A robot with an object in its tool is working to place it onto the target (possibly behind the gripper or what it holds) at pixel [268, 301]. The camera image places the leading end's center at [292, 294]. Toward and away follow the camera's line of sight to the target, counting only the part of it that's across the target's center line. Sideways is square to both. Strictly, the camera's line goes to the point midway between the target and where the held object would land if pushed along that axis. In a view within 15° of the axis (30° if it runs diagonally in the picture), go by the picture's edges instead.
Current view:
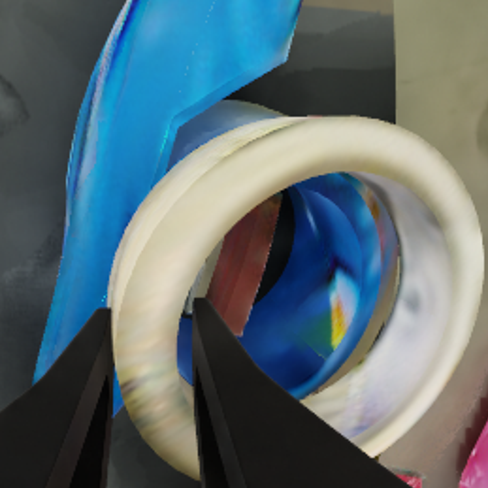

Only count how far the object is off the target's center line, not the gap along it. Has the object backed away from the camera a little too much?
No
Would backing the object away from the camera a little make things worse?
No
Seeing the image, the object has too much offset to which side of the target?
The right
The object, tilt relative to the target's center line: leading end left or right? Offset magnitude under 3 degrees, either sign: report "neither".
left
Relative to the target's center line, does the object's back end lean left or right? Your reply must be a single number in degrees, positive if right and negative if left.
+4
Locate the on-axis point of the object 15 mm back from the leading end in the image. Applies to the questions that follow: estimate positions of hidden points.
[319, 313]
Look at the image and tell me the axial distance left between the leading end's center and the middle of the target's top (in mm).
16.4
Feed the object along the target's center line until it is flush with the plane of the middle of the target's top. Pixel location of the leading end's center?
[269, 273]
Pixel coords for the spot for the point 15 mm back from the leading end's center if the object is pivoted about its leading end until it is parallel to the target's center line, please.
[317, 316]
